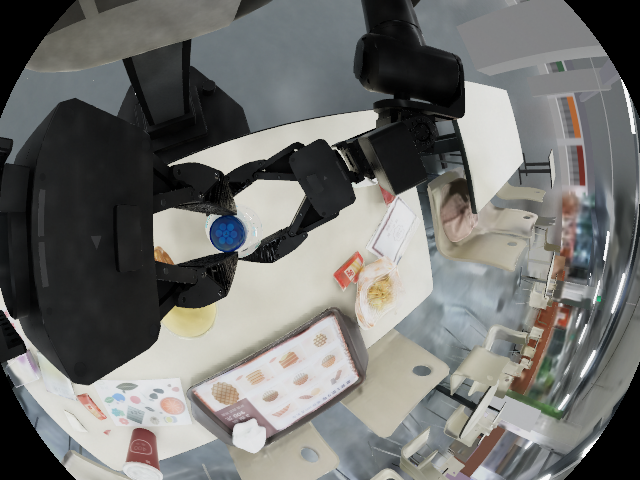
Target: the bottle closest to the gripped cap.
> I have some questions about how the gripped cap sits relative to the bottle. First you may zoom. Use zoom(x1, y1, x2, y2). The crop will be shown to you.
zoom(170, 170, 270, 270)
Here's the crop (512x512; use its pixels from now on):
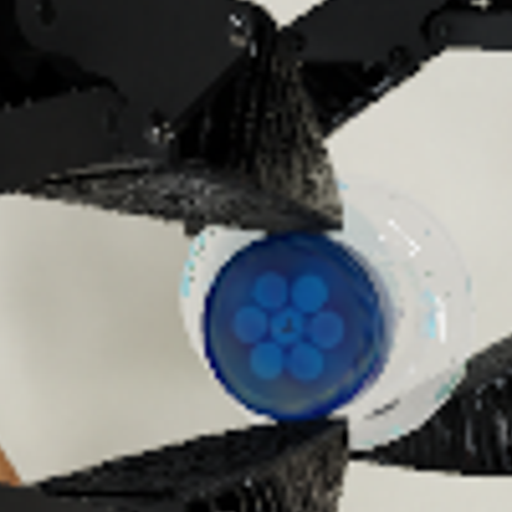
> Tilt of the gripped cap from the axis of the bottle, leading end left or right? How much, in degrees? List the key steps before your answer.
Leading end at (307, 325)
10 mm back along its center line: (296, 326)
If it were straight, that would be at (314, 328)
The difference has a component of 18.1 px left
At about 5.95 px/mm, that's 18.1 / 5.95 = 3.0 mm
Its tail end leans asin(3.0 / 10) = 17° that way, so its leading end points right
=> 17° right
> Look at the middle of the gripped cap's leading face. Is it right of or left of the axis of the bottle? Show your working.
Leading end at (307, 325), bottle at (369, 322)
Gap along the axis ≈ 13.0 mm
Pushed straight on, it lands at (299, 321)
Its miss has a component of 69.9 px left
Scale that way ≈ 5.31 px/mm
Offset = 69.9 / 5.31 = 13.2 mm
=> Left
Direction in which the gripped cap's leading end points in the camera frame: [-0.19, -0.04, 0.98]
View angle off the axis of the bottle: 10°
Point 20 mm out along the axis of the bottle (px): (388, 328)
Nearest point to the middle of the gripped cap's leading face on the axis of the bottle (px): (381, 326)
